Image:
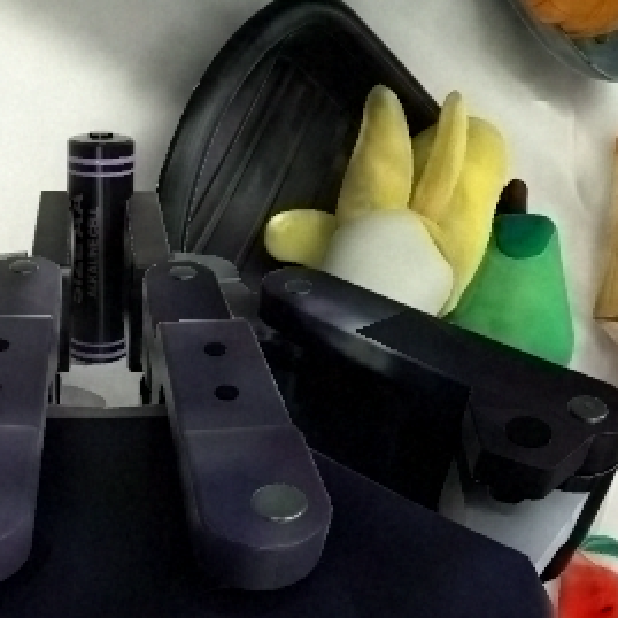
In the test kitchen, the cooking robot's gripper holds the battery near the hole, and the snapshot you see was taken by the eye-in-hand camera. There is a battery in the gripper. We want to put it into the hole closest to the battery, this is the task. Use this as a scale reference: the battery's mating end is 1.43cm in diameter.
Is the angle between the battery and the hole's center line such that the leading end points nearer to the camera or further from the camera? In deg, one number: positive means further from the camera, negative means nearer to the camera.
11

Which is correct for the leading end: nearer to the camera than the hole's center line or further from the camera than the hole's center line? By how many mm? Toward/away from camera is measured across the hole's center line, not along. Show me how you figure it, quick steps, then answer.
Leading end at (97, 351), hole at (72, 396)
Gap along the axis ≈ 10.3 mm
Pushed straight in, it lands at (88, 392)
Its miss has a component of 7.2 px further from the camera
Scale that way ≈ 1.43 px/mm
Offset = 7.2 / 1.43 = 5.0 mm
Final answer: 5.0 mm further

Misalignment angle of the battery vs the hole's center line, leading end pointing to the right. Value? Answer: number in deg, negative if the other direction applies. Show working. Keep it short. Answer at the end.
Leading end at (97, 351)
50 mm back along its center line: (100, 134)
If it were straight, that would be at (144, 136)
The difference has a component of 43.3 px to the left
At about 4.64 px/mm, that's 43.3 / 4.64 = 9.3 mm
Its tail end leans asin(9.3 / 50) = 11° that way, so its leading end points to the right
Final answer: 11

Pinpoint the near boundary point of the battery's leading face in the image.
(95, 365)

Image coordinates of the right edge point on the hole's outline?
(106, 404)

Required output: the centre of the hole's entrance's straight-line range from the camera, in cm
16.5 cm
